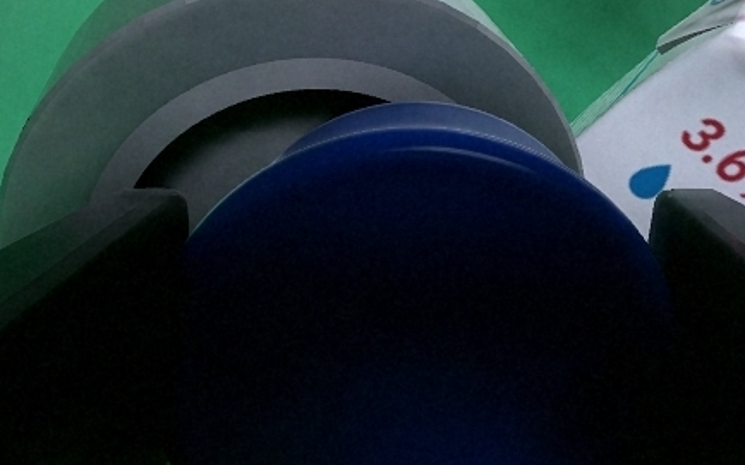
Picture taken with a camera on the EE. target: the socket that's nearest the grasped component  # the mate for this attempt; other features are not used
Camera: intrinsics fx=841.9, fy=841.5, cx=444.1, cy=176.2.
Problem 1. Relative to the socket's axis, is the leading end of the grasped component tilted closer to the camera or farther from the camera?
farther
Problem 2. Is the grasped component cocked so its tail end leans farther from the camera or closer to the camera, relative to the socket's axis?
closer
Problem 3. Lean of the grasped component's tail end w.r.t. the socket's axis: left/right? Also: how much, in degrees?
left, 9°
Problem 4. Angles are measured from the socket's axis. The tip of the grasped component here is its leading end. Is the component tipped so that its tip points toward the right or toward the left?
Its tip points toward the right.
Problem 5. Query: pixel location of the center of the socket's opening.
(313, 264)
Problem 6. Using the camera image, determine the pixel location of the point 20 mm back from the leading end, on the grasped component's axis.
(417, 377)
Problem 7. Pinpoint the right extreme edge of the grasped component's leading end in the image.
(602, 248)
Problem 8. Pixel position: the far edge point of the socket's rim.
(351, 400)
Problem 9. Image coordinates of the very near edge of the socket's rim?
(266, 94)
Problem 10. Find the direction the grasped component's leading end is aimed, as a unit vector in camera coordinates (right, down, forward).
[-0.03, -0.32, 0.95]
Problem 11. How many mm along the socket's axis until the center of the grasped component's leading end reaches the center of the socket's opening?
7 mm
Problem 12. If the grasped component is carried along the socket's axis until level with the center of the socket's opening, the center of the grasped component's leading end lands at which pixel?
(407, 248)
